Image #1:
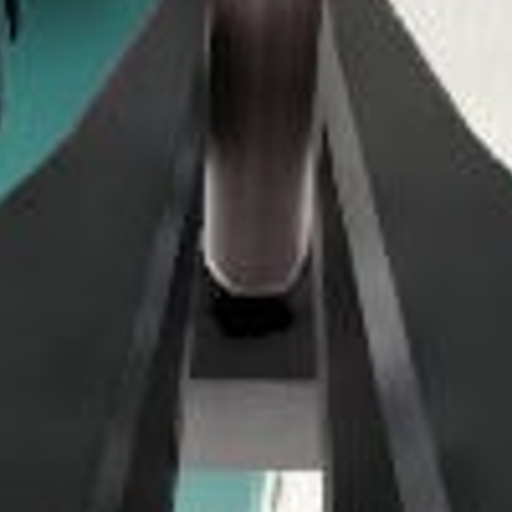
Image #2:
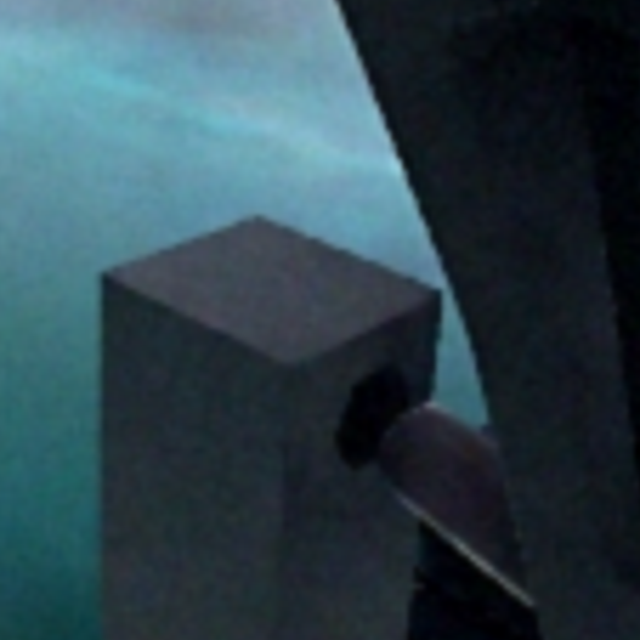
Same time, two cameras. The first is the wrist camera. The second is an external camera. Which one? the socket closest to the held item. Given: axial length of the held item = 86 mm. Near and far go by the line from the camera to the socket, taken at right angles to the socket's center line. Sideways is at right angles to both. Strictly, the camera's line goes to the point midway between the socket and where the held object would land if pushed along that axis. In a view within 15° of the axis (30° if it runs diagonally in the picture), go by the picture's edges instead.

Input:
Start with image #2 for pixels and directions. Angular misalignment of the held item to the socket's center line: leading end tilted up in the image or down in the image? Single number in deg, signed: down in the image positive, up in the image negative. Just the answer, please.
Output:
-11

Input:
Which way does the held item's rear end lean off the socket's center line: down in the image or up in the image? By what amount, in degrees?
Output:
down, 11°

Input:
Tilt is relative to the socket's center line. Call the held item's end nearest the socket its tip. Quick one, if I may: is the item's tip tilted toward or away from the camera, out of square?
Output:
Toward

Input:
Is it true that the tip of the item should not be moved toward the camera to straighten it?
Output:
Yes

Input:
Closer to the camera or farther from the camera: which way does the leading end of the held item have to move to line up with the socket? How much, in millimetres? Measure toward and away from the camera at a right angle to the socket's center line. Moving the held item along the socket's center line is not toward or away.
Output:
0 mm

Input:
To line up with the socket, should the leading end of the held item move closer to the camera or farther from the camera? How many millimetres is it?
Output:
0 mm
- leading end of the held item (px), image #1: [254, 270]
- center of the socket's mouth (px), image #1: [253, 290]
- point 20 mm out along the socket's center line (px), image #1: [259, 188]
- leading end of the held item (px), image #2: [399, 434]
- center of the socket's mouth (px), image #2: [372, 416]
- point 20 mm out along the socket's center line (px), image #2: [541, 501]
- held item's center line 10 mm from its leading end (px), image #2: [477, 495]
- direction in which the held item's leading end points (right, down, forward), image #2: [-0.68, -0.51, 0.52]
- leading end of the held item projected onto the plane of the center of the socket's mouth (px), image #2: [372, 420]
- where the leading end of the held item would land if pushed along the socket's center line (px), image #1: [253, 286]
